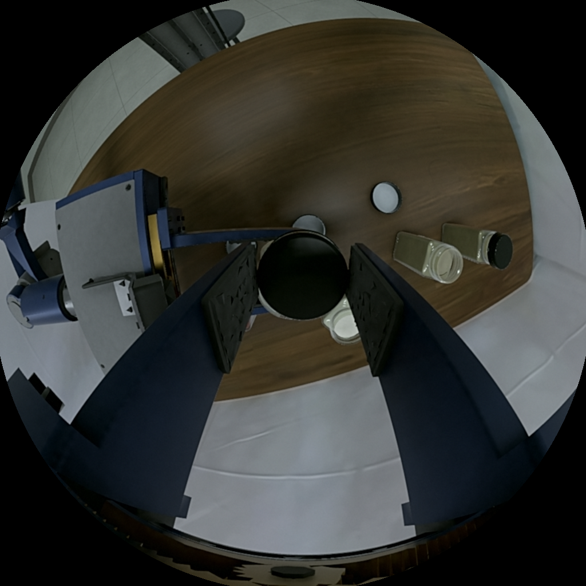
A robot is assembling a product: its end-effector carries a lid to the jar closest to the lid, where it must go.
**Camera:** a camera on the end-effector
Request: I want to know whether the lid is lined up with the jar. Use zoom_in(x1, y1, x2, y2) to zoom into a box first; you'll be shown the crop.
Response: zoom_in(190, 160, 380, 350)
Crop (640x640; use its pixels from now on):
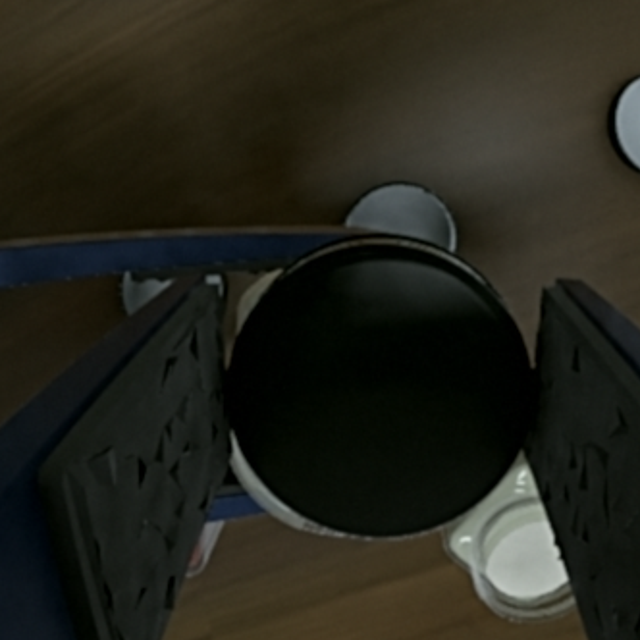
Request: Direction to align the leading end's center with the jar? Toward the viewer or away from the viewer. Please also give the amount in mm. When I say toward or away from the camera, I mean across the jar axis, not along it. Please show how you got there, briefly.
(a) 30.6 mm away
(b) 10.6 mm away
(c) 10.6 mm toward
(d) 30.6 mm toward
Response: Leading end at (380, 377), jar at (339, 435)
Gap along the axis ≈ 2.9 mm
Pushed straight on, it lands at (380, 372)
Its miss has a component of 67.2 px toward the viewer
Scale that way ≈ 6.35 px/mm
Offset = 67.2 / 6.35 = 10.6 mm
=> b
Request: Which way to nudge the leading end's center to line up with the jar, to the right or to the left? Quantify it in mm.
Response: left, 5.1 mm
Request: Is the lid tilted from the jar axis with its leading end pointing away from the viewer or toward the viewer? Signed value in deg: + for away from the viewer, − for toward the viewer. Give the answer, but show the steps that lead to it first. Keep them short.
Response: If it were straight, the lid would be seen about 16° from end-on
It's seen about 15° from end-on
Its rear end leans 16 - 15 = 1° toward the viewer, so its leading end points away from the viewer
=> 1
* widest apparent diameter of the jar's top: 233 px
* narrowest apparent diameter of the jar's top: 217 px
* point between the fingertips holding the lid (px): (379, 371)
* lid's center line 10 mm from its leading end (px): (379, 397)
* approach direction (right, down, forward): [0.05, -0.36, 0.93]
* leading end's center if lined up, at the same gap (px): (338, 441)
